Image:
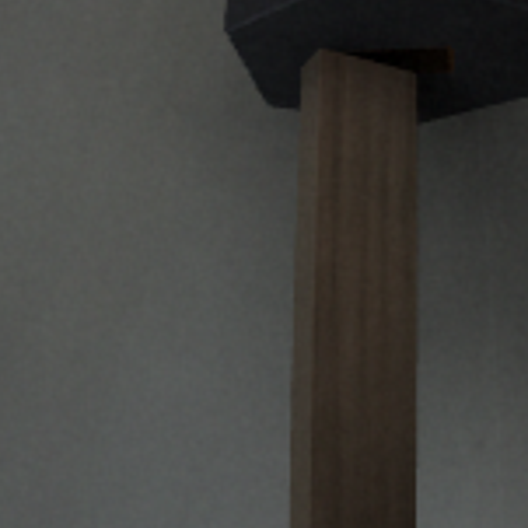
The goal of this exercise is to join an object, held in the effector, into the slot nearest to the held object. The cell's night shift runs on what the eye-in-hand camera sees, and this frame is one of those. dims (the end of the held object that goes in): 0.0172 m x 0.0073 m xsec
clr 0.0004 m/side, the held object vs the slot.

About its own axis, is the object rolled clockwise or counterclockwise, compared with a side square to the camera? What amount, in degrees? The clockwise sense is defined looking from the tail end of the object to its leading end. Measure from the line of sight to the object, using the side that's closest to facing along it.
27° clockwise
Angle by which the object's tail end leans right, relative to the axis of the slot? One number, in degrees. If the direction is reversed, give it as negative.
-1
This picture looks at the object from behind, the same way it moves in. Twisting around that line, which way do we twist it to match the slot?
Counterclockwise.
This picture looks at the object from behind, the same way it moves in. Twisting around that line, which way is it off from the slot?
Clockwise.
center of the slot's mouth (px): (392, 61)
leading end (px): (359, 68)
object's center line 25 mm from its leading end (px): (357, 211)
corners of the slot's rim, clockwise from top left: (333, 53), (448, 48), (449, 71), (340, 76)
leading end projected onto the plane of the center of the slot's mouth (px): (359, 61)
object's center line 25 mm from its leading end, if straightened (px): (359, 212)
